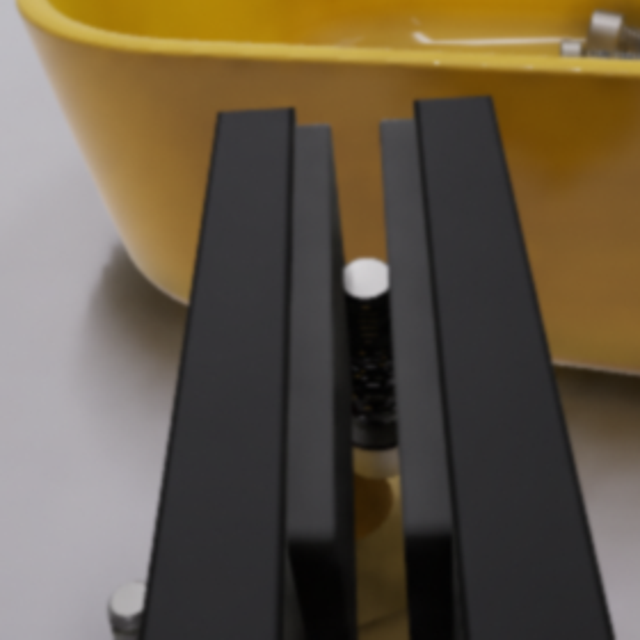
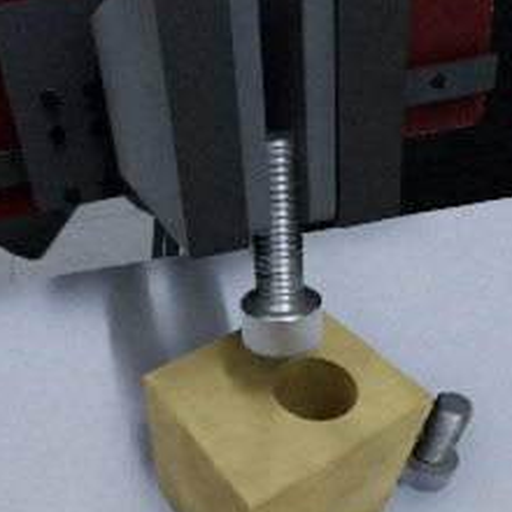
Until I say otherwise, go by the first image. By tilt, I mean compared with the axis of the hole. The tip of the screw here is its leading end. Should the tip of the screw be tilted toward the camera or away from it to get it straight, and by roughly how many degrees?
Toward the camera, 15°

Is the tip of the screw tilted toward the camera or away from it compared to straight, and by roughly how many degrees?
Away from the camera, 15°

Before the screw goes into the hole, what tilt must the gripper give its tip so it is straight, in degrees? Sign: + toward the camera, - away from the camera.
+15°

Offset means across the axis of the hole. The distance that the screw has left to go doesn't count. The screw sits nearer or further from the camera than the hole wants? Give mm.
Nearer, 1.9 mm.

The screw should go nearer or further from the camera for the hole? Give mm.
Further, 1.9 mm.

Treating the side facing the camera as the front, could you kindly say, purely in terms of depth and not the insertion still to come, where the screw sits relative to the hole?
In front of it

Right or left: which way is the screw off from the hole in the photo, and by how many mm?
Right, 5.0 mm

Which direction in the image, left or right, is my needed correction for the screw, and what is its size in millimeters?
Left, 5.0 mm

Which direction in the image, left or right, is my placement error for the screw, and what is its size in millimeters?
Right, 5.0 mm
